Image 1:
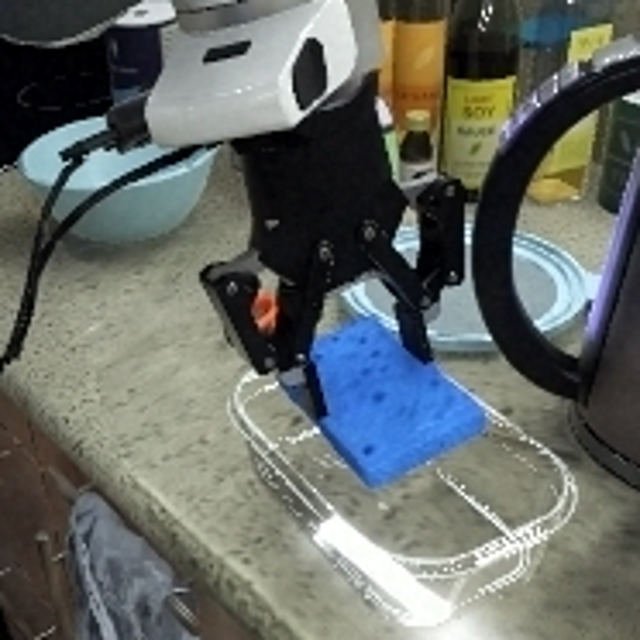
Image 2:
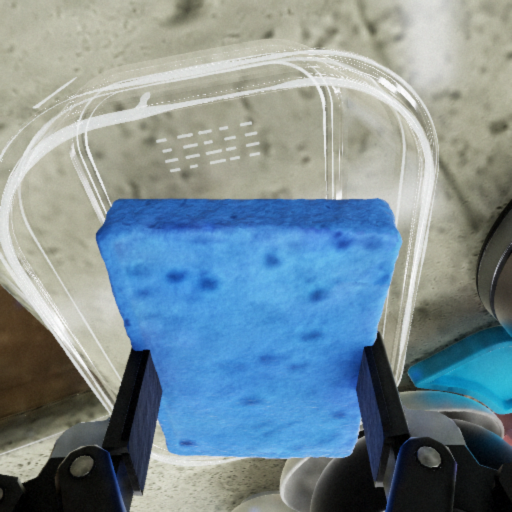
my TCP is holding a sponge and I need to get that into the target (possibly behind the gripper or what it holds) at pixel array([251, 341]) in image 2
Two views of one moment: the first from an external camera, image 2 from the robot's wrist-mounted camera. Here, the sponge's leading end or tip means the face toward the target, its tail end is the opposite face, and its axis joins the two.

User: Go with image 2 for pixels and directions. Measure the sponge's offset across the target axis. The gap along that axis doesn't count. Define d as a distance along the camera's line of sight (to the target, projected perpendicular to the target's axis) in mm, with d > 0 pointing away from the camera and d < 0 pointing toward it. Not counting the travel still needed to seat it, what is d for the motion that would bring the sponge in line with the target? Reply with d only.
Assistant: 15
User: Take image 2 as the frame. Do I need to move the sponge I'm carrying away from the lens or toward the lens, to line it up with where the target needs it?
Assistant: I need to move it away from the lens.
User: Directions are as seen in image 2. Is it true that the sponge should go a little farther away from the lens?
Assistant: Yes
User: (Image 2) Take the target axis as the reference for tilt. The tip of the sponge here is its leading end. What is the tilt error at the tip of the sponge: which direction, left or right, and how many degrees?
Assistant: Right, 11.7°
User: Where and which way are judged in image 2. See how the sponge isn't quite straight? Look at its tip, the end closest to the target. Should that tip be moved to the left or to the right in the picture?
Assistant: Left
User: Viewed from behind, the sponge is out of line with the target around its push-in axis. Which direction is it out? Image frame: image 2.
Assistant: Clockwise
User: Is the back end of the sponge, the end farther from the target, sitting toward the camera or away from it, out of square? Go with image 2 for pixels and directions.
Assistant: Toward the camera
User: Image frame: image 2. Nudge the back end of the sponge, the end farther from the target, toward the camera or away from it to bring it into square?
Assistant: Away from it
